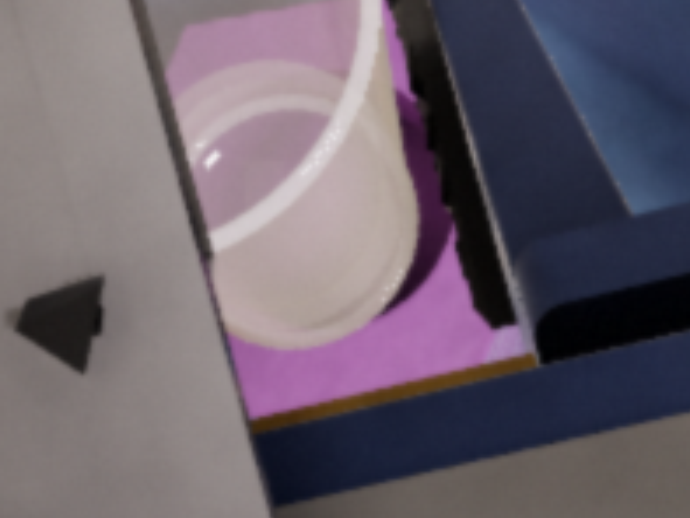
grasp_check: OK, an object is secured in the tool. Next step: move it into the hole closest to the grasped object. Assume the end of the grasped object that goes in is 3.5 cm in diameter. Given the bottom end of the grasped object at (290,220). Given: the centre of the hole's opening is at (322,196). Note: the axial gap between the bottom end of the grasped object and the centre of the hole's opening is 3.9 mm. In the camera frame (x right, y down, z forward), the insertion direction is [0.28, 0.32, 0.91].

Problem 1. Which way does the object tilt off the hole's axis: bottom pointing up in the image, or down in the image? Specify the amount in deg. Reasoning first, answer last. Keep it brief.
Bottom at (290,220)
50 mm back along its center line: (224,141)
If it were straight, that would be at (210,137)
The difference has a component of 5.1 px down in the image
At about 8.83 px/mm, that's 5.1 / 8.83 = 0.6 mm
Its tail end leans asin(0.6 / 50) = 1° that way, so its bottom points up in the image
Answer: Up, 1°
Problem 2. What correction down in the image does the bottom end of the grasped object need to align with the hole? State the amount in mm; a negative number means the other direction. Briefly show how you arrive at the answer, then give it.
Bottom at (290,220), hole at (322,196)
Gap along the axis ≈ 3.9 mm
Pushed straight in, it lands at (295,226)
Its miss has a component of 28.4 px down in the image
Scale that way ≈ 7.32 px/mm
Offset = 28.4 / 7.32 = 3.9 mm
Answer: -3.9
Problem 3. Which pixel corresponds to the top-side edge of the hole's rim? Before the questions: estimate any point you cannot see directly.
(316,68)
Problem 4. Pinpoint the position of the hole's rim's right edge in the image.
(455,188)
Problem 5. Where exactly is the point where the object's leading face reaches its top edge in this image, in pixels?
(285,96)
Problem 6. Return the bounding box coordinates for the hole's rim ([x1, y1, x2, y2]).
[193, 69, 454, 328]
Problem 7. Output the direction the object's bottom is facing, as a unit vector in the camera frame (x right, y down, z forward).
[0.25, 0.31, 0.92]
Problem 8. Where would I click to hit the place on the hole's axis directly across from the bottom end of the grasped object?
(317,190)
